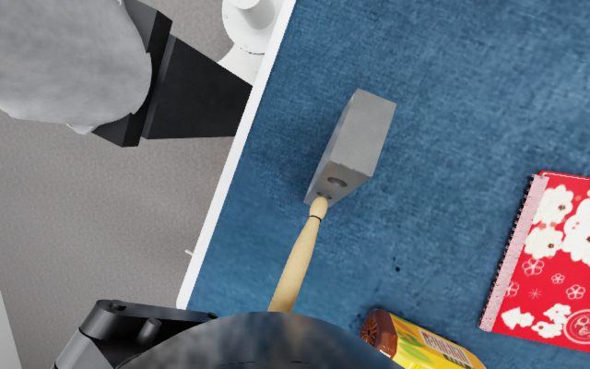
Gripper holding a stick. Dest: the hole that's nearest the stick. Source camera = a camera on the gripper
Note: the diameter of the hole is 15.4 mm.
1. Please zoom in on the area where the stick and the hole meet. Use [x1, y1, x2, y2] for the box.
[290, 140, 390, 240]
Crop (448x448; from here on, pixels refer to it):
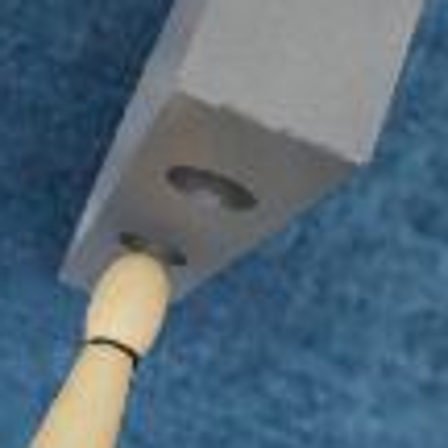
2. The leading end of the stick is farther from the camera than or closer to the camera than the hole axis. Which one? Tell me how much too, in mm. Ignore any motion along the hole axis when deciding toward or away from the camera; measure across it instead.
Unclear from this view: probably between 21 mm closer and 7 mm closer. I'd look again from closer, or from another side.
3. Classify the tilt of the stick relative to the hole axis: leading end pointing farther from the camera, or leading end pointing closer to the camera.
Farther
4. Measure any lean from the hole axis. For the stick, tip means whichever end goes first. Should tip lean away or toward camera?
toward
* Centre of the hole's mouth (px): (152, 249)
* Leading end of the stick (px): (146, 258)
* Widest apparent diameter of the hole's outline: 75 px
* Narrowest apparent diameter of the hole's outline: 19 px
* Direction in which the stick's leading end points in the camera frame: [0.37, -0.79, 0.49]
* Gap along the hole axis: 5 mm
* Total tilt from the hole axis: 14.8°
